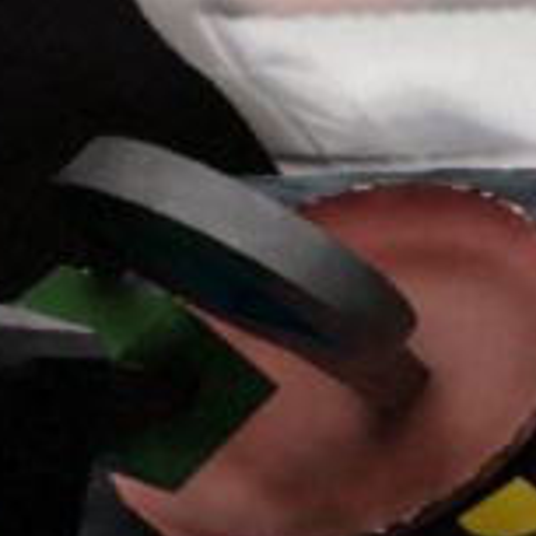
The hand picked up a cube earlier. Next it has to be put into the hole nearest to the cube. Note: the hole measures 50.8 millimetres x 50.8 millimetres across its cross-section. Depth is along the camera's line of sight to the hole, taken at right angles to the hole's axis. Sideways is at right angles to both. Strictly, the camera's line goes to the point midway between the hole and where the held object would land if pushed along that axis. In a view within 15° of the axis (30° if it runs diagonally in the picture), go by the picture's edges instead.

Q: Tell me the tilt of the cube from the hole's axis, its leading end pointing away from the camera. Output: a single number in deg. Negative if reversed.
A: 3
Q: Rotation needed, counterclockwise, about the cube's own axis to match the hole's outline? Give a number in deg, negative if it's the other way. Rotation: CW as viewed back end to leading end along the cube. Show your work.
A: Across its leading end, its midline runs from (120, 281) to (227, 370)
Matched to the hole, that would run from (120, 281) to (227, 370)
So it's rolled about 0°
Answer: 0
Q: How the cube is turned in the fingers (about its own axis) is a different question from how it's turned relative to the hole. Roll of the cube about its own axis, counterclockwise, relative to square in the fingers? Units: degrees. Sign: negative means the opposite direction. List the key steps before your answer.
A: Across its leading end, its midline runs from (120, 281) to (227, 370)
Square in the fingers, that would run from (119, 280) to (228, 370)
So it's rolled about 1° clockwise
Answer: -1
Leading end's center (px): (177, 328)
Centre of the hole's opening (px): (228, 290)
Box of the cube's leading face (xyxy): [61, 263, 281, 387]
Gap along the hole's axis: 20.9 mm
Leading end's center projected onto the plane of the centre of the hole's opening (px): (217, 283)
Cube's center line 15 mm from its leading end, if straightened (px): (147, 362)
